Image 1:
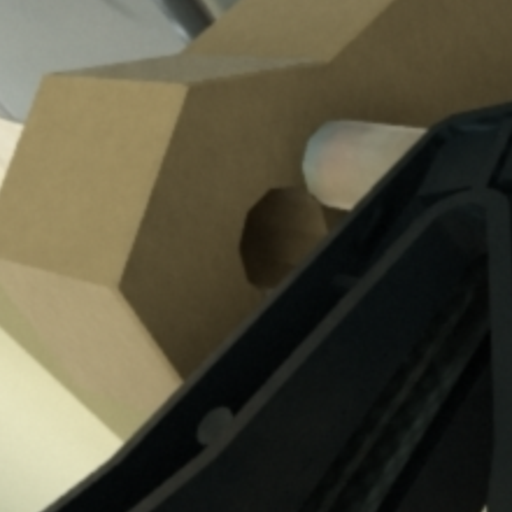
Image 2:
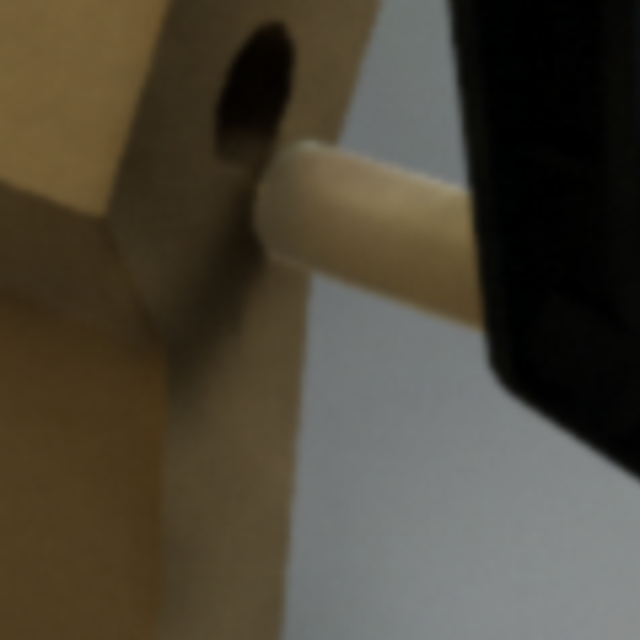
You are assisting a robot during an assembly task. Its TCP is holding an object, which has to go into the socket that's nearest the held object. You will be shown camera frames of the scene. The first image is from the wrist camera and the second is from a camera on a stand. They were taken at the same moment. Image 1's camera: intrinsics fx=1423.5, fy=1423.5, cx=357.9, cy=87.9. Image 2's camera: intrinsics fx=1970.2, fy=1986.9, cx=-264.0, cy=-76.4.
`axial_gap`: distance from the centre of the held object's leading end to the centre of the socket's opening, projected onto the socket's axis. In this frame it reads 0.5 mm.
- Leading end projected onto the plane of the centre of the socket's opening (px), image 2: (269, 192)

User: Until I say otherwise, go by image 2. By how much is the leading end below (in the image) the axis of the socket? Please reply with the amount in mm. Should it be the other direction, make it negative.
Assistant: 5.0
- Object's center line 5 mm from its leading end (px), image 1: (370, 167)
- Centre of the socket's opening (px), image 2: (255, 98)
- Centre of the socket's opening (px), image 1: (284, 242)
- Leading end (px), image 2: (277, 194)
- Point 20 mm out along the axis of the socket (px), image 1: (459, 275)

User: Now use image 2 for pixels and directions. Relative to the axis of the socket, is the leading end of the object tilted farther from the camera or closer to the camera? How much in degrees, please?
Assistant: Farther, 1 deg
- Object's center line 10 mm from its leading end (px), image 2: (436, 248)
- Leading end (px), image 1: (330, 161)
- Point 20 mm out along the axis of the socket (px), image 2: (602, 207)
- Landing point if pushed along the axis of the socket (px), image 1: (326, 161)

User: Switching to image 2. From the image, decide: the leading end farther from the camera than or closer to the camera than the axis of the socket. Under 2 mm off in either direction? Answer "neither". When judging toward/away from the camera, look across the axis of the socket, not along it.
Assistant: Farther

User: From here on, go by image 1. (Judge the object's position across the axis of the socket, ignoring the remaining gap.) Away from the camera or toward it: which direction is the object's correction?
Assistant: Toward the camera.

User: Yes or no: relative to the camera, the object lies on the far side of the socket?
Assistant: Yes
